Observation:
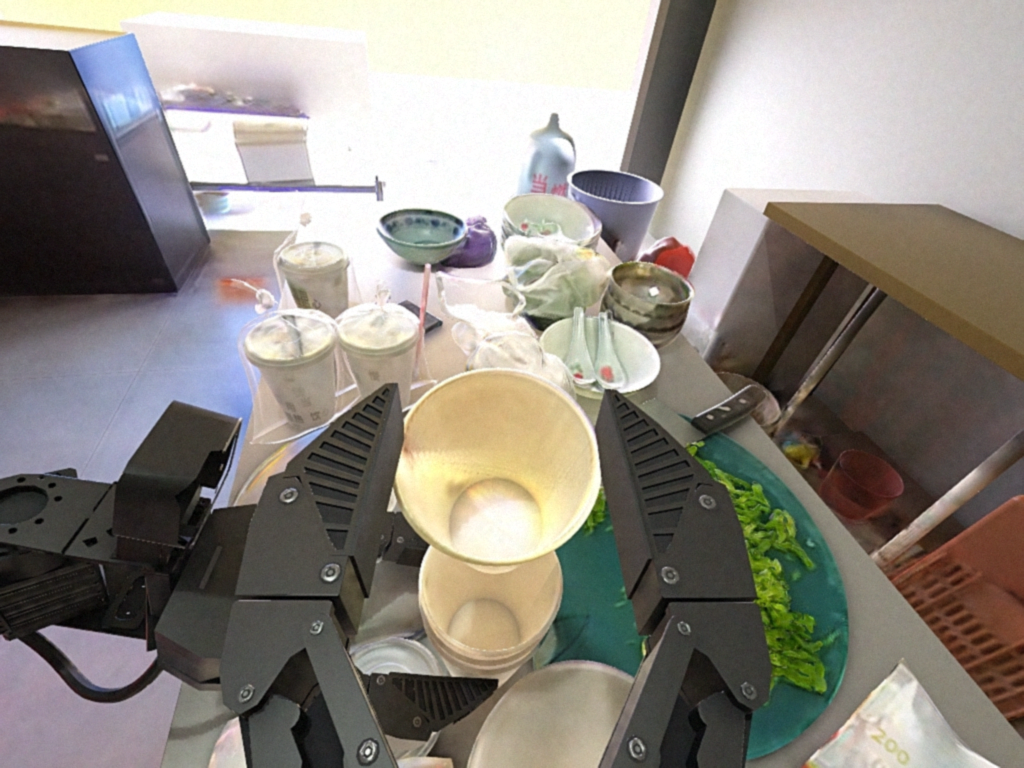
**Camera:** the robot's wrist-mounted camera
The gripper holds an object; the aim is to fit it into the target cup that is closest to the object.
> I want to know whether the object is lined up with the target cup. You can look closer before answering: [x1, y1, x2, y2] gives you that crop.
[300, 290, 720, 710]
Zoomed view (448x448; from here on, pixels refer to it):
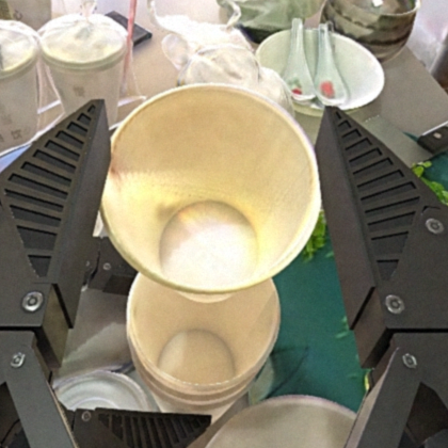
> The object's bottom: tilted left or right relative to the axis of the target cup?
right
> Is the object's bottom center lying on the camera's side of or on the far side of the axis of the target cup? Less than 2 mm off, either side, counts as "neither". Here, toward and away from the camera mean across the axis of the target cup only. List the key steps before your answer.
Bottom at (208, 250), target cup at (204, 304)
Gap along the axis ≈ 16.8 mm
Pushed straight in, it lands at (206, 266)
Its miss has a component of 37.7 px away from the camera
Scale that way ≈ 1.78 px/mm
Offset = 37.7 / 1.78 = 21.2 mm
Final answer: far side
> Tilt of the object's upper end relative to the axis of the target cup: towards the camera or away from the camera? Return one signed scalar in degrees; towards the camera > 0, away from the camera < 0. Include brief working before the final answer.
Bottom at (208, 250)
50 mm back along its center line: (209, 219)
If it were straight, that would be at (216, 192)
The difference has a component of 25.4 px towards the camera
At about 1.84 px/mm, that's 25.4 / 1.84 = 13.8 mm
Its upper end leans asin(13.8 / 50) = 16° that way, so its bottom points away from the camera
Final answer: 16
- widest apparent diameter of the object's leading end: 100 px
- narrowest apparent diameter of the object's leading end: 98 px
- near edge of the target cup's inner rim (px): (193, 384)
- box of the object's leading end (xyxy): [158, 202, 257, 302]
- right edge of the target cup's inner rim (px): (276, 314)
